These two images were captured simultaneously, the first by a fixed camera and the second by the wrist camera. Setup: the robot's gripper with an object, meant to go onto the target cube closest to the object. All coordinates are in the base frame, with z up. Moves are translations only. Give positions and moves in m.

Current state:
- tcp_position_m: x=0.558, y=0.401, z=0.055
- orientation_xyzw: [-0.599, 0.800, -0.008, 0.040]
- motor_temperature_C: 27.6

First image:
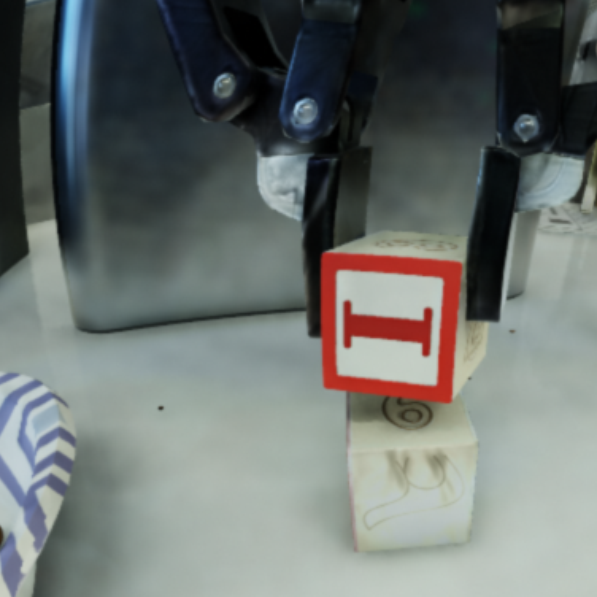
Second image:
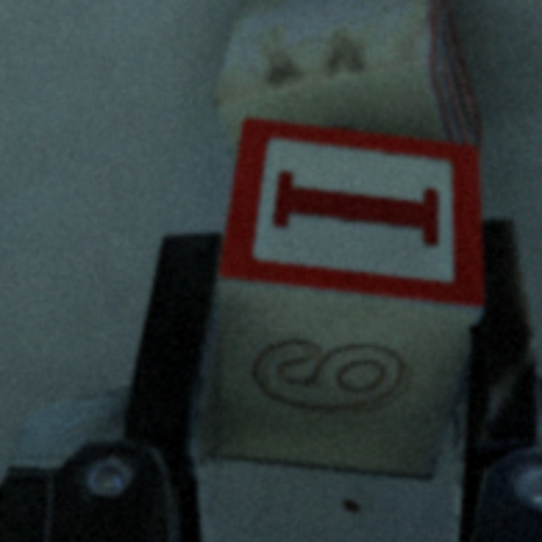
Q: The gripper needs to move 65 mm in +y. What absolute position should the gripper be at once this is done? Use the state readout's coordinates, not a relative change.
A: x=0.558, y=0.466, z=0.055

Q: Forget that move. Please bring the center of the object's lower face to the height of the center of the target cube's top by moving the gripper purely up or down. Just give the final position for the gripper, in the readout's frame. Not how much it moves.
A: x=0.558, y=0.401, z=0.044
